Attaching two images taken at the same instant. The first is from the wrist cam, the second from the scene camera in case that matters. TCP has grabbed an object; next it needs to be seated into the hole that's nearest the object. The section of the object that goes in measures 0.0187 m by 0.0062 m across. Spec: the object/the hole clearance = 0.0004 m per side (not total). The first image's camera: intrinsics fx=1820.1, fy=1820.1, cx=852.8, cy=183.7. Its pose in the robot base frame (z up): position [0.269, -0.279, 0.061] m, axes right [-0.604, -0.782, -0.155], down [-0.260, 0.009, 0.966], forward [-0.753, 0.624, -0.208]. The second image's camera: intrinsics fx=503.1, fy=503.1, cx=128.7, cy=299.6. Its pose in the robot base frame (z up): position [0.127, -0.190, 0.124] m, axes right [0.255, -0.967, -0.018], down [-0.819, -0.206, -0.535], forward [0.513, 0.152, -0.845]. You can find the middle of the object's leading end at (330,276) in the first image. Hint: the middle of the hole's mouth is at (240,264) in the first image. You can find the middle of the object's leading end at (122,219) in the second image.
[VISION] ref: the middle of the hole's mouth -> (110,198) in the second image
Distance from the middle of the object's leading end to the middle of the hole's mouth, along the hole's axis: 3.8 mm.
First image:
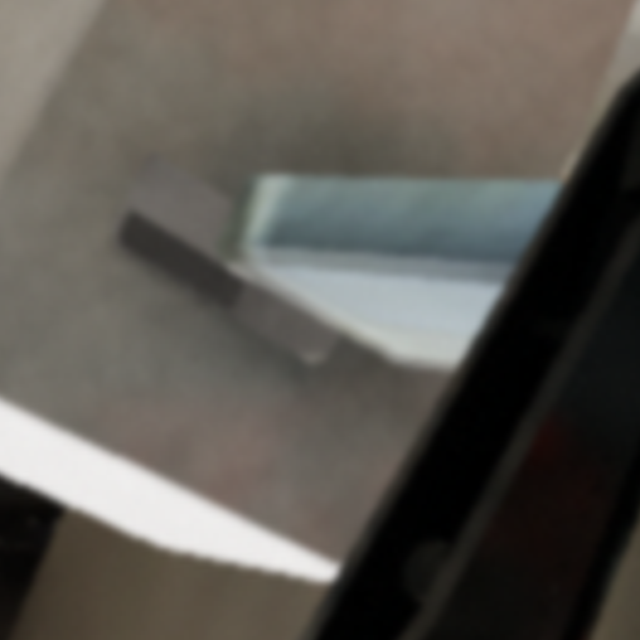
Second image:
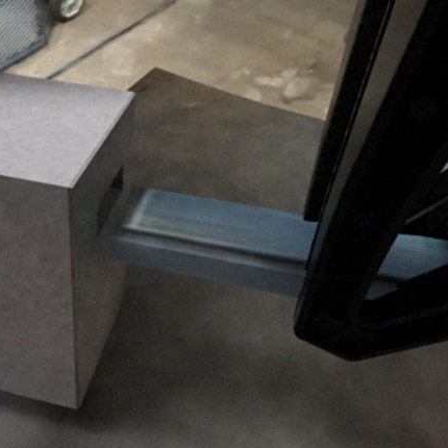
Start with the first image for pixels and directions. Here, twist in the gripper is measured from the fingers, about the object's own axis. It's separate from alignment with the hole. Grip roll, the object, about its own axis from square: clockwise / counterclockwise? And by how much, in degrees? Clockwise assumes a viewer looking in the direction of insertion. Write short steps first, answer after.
Across its leading end, its midline runs from (312,314) to (348,237)
Square in the fingers, that would run from (313,315) to (347,237)
So it's rolled about 2° clockwise
Answer: clockwise, 2°

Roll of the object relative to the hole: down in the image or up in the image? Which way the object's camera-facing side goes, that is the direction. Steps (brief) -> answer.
Across its leading end, its midline runs from (312,314) to (348,237)
Matched to the hole, that would run from (312,314) to (349,238)
So it's rolled about 2° down in the image
Answer: down

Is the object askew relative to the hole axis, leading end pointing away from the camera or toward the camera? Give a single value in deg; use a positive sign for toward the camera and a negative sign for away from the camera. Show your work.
If it were straight, the object would be seen about 35° from end-on
It's seen about 36° from end-on
Its tail end leans 36 - 35 = 1° away from the camera, so its leading end points toward the camera
Answer: +1

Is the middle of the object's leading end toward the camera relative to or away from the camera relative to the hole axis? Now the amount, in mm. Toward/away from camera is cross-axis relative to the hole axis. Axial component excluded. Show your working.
The first image: leading end at (330,276), hole at (240,264)
The second image: leading end at (122,219), hole at (110,198)
Let g be the gap along the axis, d the offset away from the first image's camera, and s the offset downward in the first image
s ≈ 0.6 mm
In the first image it looks 6.1 mm out along the axis: 0.54 g + 0.84 d = 6.1
In the second image it looks 3.1 mm out along the axis: 0.97 g - 0.12 d - 0.19 s = 3.1
Solving: g = 3.9 mm, d = 4.8 mm
Answer: away, 4.8 mm

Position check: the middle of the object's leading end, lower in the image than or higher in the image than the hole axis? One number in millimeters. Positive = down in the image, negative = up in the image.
+0.6

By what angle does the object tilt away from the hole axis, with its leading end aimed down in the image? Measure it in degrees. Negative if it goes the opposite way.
-2

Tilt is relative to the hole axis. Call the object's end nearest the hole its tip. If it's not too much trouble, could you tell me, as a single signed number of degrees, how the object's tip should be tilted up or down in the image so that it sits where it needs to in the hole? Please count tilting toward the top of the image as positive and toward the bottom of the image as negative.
-2°
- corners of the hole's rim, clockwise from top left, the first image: (151,150), (362,284), (322,370), (102,242)
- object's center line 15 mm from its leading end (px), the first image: (470,288)
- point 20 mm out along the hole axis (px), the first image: (421,270)
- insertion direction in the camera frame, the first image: [-0.78, 0.01, 0.62]
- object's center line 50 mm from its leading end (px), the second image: (380,267)
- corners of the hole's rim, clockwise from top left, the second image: (123,161), (122,189), (96,238), (97,208)
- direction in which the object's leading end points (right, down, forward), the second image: [-0.96, -0.21, 0.18]
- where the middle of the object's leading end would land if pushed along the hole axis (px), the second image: (104,216)
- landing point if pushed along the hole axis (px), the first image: (298,274)

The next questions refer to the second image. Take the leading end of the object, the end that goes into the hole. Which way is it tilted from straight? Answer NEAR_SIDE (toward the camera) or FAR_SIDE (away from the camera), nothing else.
FAR_SIDE

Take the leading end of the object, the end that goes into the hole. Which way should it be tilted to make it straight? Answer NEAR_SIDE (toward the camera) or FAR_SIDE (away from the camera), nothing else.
NEAR_SIDE
